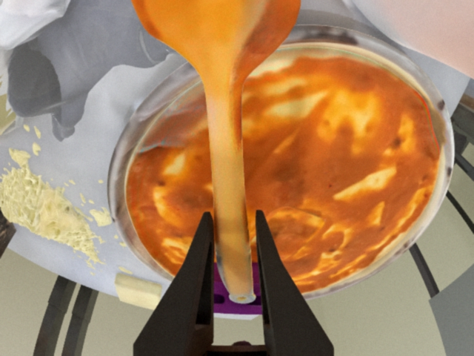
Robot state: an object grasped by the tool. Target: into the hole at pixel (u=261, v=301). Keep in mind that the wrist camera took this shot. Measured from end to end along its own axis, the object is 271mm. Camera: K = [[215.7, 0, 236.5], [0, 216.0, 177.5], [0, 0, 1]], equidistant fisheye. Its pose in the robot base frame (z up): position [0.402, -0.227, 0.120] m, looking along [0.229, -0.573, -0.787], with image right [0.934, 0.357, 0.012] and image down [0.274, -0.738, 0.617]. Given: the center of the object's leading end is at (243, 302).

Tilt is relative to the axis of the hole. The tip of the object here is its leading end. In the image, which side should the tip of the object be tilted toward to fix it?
Left
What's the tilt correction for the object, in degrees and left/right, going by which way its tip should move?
6° left
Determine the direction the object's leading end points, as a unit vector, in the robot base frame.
[0.44, -0.90, 0.09]
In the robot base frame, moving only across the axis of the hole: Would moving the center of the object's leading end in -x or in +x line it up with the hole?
+x
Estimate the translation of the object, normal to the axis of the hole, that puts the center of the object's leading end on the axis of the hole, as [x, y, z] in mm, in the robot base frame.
[15.0, 5.5, -0.3]
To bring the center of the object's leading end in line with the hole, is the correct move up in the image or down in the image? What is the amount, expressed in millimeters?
0 mm
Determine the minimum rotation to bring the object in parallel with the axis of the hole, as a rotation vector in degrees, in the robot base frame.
[24, 11, -6]
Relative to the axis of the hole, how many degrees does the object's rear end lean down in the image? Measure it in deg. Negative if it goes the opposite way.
-26
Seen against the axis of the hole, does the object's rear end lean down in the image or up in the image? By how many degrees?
Up, 26 deg
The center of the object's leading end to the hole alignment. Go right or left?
Right
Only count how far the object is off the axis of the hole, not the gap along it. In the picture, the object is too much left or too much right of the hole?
Too much left
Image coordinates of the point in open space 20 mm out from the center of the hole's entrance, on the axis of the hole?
(264, 301)
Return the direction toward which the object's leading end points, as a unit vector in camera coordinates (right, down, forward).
[0.09, 0.84, 0.54]
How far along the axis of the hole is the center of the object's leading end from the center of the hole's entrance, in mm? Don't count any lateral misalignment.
Unclear from nearly end-on: roughly 0 to 21 mm. A look from the side would settle it.
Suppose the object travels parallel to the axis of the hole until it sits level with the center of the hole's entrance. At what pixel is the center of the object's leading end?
(243, 302)
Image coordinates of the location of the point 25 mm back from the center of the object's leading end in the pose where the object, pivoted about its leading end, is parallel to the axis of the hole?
(244, 303)
